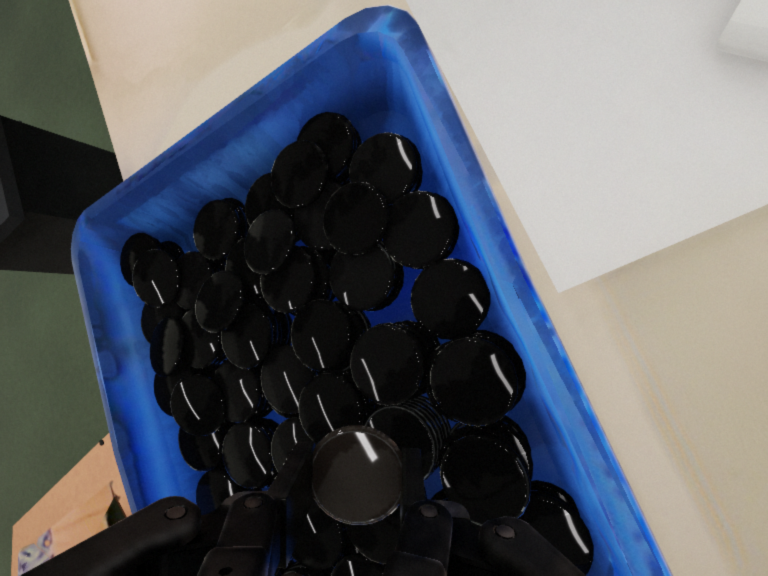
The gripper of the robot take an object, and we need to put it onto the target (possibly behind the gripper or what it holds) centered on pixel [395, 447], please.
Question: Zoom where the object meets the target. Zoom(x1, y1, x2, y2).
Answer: zoom(280, 340, 490, 550)
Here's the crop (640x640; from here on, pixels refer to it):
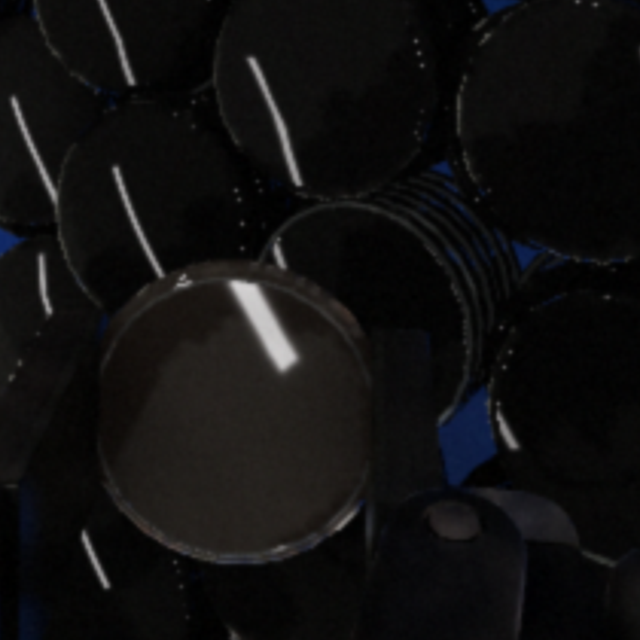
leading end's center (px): [237, 404]
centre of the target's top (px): [352, 328]
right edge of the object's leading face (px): [388, 402]
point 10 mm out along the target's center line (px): [323, 350]
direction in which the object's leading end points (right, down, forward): [0.06, -0.05, 1.00]
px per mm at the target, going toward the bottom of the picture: 6.9
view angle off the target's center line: 29 deg
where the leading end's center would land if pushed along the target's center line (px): [352, 316]
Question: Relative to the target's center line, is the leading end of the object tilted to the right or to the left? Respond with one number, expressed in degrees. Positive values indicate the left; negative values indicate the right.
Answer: 21
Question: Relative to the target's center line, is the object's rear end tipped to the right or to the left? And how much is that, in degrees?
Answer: 21 deg right
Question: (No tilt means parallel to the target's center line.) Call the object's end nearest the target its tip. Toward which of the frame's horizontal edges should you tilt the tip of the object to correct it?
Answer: Toward the bottom edge
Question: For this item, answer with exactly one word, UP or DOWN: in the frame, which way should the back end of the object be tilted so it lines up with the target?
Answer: UP
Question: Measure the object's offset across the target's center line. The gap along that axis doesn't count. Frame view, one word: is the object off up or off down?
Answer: up
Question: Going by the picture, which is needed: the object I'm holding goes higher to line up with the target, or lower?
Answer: lower
